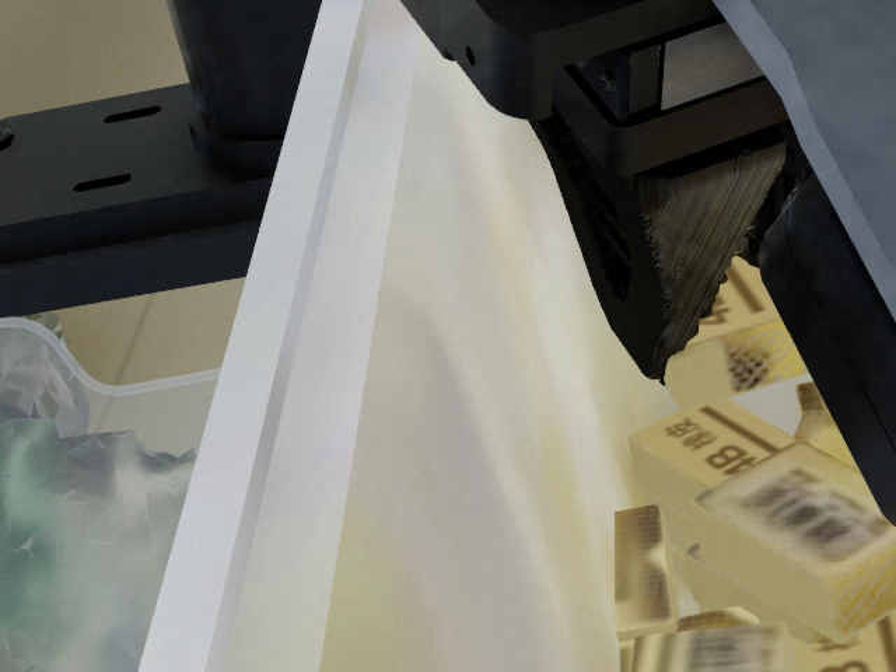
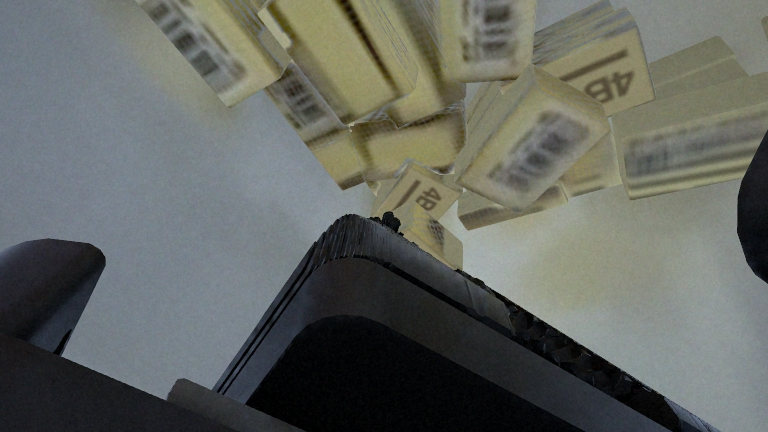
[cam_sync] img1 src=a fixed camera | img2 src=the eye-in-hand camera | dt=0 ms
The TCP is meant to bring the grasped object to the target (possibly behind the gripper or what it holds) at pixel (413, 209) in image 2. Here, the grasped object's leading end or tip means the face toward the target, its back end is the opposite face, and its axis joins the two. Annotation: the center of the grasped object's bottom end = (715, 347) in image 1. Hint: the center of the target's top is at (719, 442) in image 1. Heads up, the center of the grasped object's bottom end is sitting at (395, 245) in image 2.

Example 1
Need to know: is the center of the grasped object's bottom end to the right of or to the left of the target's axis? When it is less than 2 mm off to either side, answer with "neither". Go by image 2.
left
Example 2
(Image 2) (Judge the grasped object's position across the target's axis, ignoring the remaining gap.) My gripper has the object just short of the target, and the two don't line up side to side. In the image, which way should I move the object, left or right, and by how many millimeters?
Right, 4 mm
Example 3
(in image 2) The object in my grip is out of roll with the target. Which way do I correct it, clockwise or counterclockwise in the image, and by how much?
Counterclockwise, by 18°.
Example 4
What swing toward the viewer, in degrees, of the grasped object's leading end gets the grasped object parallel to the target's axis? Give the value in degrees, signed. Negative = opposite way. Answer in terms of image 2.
0
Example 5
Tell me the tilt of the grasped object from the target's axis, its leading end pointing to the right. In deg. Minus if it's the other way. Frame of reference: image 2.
-1
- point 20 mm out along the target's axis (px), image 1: (697, 334)
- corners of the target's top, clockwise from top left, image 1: (623, 436), (715, 388), (820, 449), (723, 501)
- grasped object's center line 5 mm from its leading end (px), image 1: (709, 319)
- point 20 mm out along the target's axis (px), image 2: (406, 259)
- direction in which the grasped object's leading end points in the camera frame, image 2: [0.13, -0.70, 0.71]
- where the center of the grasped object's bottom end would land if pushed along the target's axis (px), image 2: (401, 207)
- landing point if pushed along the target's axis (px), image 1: (732, 430)
